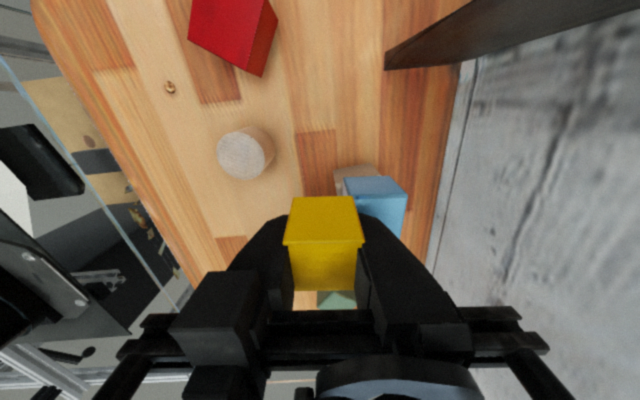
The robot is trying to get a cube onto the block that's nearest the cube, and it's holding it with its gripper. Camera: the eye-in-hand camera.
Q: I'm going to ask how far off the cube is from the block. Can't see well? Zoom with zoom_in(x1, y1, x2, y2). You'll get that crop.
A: zoom_in(110, 0, 480, 370)
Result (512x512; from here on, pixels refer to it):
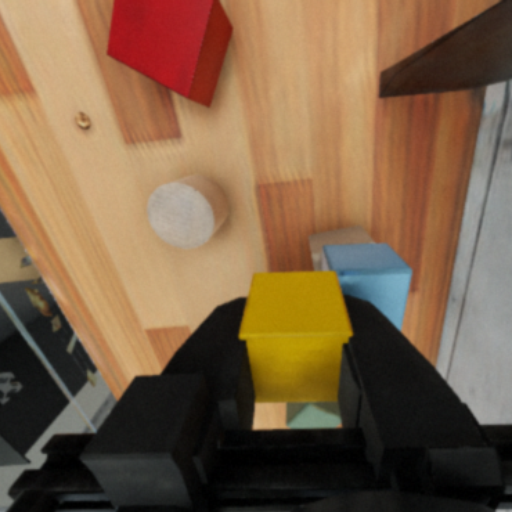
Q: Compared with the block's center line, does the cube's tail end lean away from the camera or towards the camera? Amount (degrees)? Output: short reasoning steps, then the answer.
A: Leading end at (294,303)
20 mm back along its center line: (295,345)
If it were straight, that would be at (295,340)
The difference has a component of 4.8 px away from the camera
At about 2.68 px/mm, that's 4.8 / 2.68 = 1.8 mm
Its tail end leans asin(1.8 / 20) = 5° that way, so its leading end points towards the camera
So: 5 degrees away
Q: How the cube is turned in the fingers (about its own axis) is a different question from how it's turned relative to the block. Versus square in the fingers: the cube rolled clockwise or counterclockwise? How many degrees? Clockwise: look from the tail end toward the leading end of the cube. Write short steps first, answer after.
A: Across its leading end, its midline runs from (256,304) to (333,302)
Square in the fingers, that would run from (256,305) to (333,302)
So it's rolled about 0°
So: 0 degrees
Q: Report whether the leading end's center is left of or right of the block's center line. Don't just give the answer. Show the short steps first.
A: Leading end at (294,303), block at (364,338)
Gap along the axis ≈ 3.4 mm
Pushed straight on, it lands at (294,298)
Its miss has a component of 59.5 px left
Scale that way ≈ 2.59 px/mm
Offset = 59.5 / 2.59 = 23.0 mm
So: Left
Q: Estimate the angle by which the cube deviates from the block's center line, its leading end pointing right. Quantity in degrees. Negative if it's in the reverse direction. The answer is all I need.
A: 1
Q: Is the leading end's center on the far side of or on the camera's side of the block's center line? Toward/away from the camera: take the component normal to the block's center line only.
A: Camera's side
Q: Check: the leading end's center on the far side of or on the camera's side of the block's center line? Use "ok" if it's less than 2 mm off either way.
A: Camera's side
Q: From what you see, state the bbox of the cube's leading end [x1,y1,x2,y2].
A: [251, 269, 336, 333]
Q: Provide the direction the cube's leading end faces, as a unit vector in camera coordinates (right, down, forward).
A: [0.00, -0.53, 0.85]
